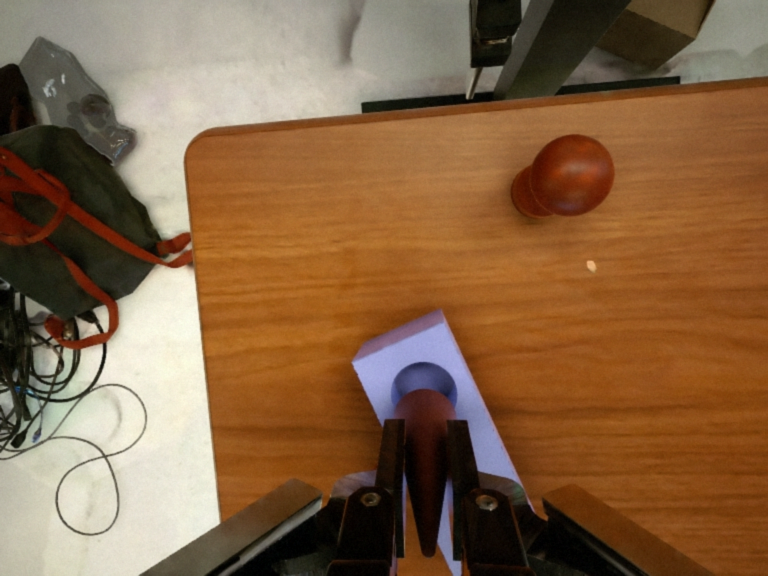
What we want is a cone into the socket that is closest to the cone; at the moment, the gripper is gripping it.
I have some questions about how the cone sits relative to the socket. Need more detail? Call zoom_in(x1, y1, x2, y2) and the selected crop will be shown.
zoom_in(280, 256, 600, 576)
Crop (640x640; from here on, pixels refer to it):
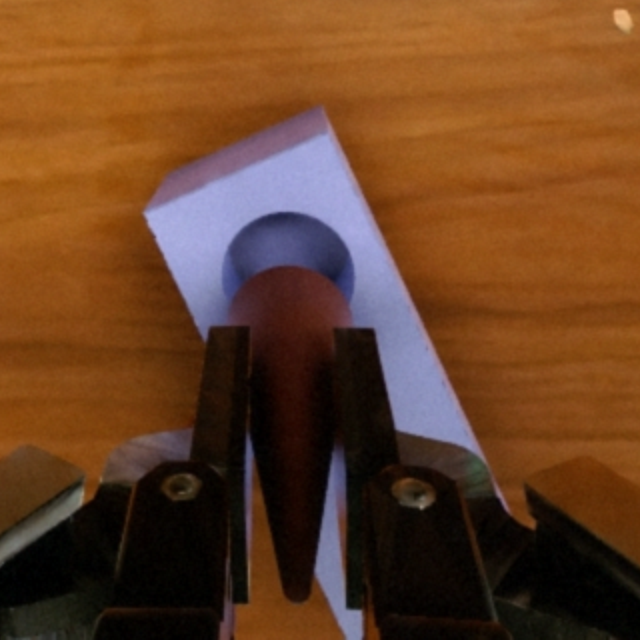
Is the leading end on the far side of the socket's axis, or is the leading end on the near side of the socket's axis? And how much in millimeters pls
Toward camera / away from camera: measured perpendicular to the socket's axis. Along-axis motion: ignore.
9.1 mm to the far side
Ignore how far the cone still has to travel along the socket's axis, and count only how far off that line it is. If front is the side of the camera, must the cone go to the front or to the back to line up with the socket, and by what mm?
To the front, 9.1 mm.
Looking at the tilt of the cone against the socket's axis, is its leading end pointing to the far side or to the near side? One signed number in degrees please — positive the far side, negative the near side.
-1
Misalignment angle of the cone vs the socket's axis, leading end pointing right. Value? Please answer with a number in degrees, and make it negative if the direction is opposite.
-1
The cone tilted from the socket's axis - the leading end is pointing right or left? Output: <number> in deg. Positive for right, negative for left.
-1
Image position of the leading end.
(289, 326)
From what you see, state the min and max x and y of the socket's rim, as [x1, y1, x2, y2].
[221, 212, 354, 341]
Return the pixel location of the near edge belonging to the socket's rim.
(288, 211)
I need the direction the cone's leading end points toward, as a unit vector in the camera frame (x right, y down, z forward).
[0.08, -0.11, 0.99]
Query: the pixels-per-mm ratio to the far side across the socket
4.9
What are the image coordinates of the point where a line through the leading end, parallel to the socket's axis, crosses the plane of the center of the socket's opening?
(289, 321)
